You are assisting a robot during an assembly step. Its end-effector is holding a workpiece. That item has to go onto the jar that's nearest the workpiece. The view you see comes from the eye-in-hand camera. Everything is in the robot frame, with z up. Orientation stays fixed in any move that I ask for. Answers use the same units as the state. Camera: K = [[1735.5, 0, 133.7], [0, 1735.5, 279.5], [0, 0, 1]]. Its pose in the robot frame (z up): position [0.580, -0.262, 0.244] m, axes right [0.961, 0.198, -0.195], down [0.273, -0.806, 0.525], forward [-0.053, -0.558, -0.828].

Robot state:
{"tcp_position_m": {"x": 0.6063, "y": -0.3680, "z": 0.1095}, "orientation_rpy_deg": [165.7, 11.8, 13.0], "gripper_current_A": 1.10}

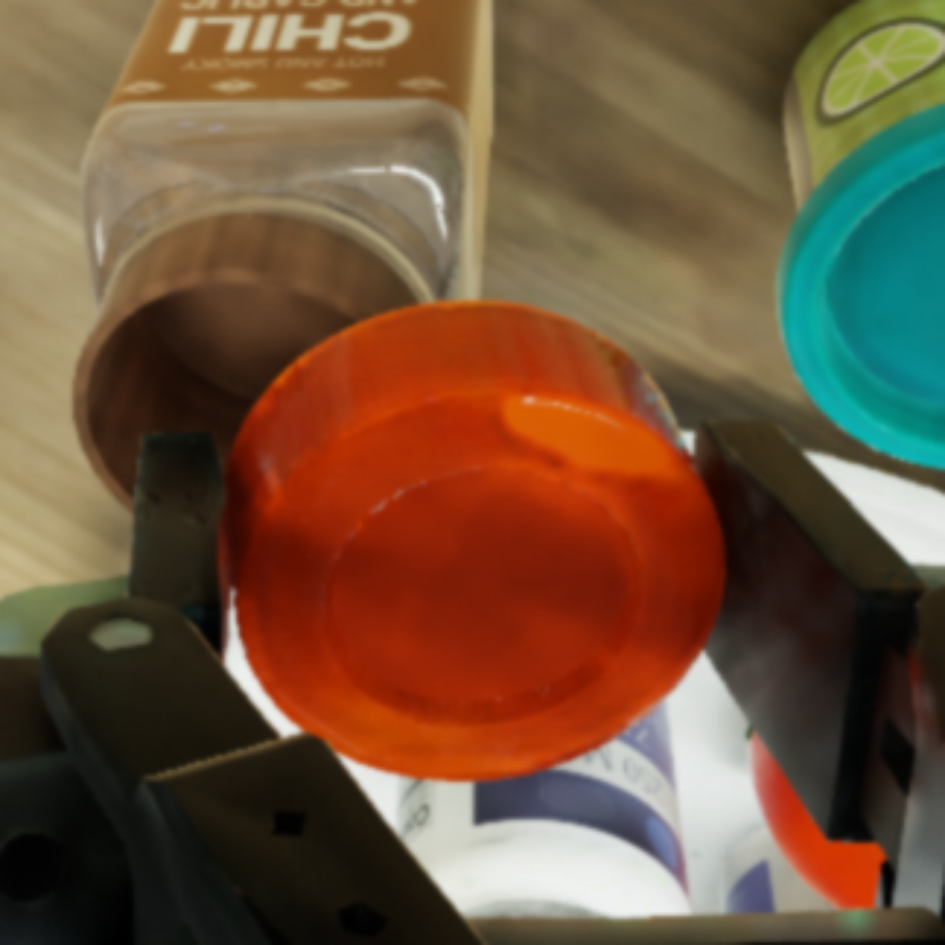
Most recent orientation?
[165.7, 11.8, 13.0]
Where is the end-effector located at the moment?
{"x": 0.6063, "y": -0.3680, "z": 0.1095}
